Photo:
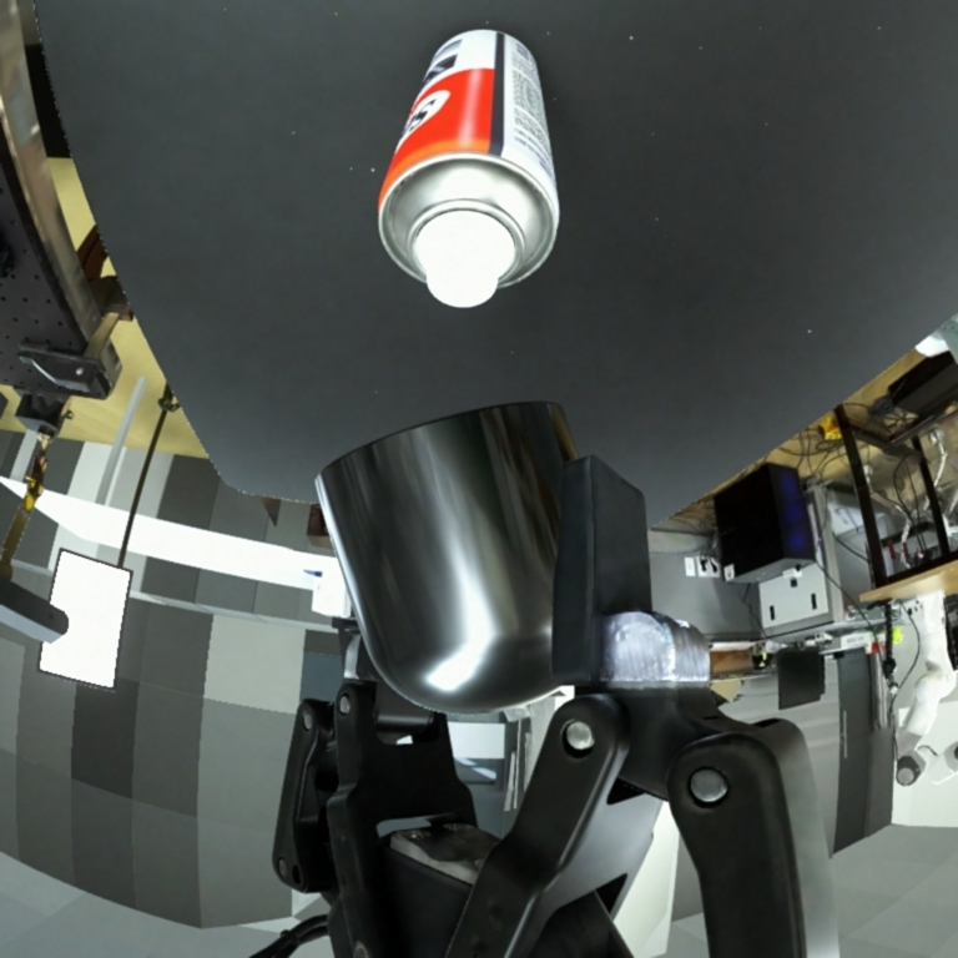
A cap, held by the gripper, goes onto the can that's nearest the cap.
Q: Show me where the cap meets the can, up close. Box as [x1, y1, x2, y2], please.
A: [160, 150, 750, 740]
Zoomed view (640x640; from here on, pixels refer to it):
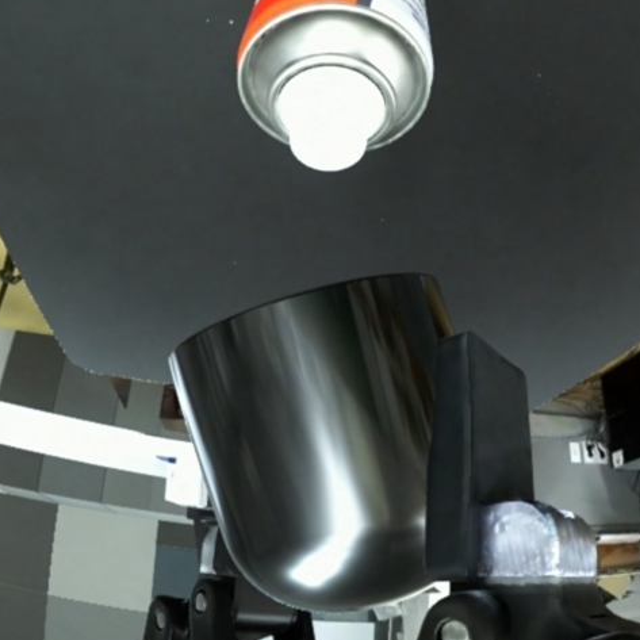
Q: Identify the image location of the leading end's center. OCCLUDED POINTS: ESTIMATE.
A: (305, 325)
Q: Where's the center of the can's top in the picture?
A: (327, 146)
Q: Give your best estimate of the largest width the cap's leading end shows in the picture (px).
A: 281
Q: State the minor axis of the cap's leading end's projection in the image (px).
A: 54
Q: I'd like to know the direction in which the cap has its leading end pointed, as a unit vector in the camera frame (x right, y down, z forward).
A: [-0.29, -0.95, 0.10]
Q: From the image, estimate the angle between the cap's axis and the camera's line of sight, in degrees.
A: 80
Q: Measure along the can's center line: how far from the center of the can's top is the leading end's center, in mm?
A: 45.2 mm
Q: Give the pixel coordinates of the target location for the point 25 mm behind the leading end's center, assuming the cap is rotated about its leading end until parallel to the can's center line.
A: (294, 454)
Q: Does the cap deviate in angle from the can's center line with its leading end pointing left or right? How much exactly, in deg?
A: 21° left
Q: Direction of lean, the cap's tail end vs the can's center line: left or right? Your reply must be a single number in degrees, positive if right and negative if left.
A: 21
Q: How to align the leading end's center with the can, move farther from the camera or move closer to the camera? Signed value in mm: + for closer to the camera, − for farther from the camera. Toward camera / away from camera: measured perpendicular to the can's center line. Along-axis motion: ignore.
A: 3.4
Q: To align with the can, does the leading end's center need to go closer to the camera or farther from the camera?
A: Closer
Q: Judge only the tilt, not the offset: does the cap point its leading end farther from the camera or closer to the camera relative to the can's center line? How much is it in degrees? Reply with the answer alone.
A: 16° closer
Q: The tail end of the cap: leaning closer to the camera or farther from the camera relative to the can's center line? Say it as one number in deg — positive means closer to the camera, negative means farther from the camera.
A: -16
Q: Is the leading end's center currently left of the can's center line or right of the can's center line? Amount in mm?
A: 1.2 mm left
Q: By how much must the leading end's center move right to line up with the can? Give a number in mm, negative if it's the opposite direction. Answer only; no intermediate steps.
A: 1.2
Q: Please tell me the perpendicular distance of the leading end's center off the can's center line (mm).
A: 3.6
